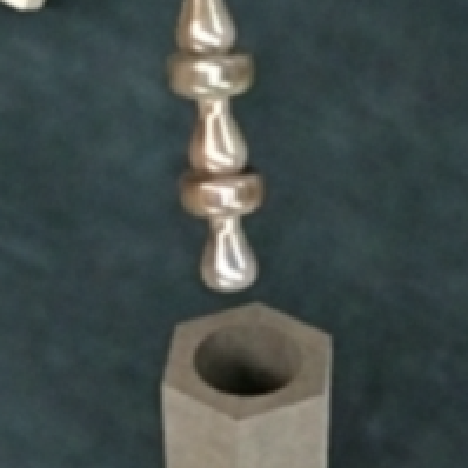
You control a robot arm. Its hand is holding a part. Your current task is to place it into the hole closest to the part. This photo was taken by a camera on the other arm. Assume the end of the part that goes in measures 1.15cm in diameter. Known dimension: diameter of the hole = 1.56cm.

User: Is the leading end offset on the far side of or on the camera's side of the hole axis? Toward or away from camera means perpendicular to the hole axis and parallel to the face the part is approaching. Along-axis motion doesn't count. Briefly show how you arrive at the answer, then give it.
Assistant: Leading end at (230, 285), hole at (247, 358)
Gap along the axis ≈ 9.3 mm
Pushed straight in, it lands at (231, 336)
Its miss has a component of 22.5 px away from the camera
Scale that way ≈ 4.64 px/mm
Offset = 22.5 / 4.64 = 4.8 mm
Final answer: Far side
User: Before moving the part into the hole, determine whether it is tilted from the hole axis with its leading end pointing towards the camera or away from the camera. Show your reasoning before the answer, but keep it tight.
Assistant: If it were straight, the part would be seen about 51° from end-on
It's seen about 72° from end-on
Its tail end leans 72 - 51 = 21° away from the camera, so its leading end points towards the camera
Final answer: Towards
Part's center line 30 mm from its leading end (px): (211, 69)
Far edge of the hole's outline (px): (247, 323)
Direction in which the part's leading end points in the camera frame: [0.09, 0.93, 0.35]
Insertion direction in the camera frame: [0.02, 0.76, 0.65]
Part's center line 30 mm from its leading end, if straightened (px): (227, 98)
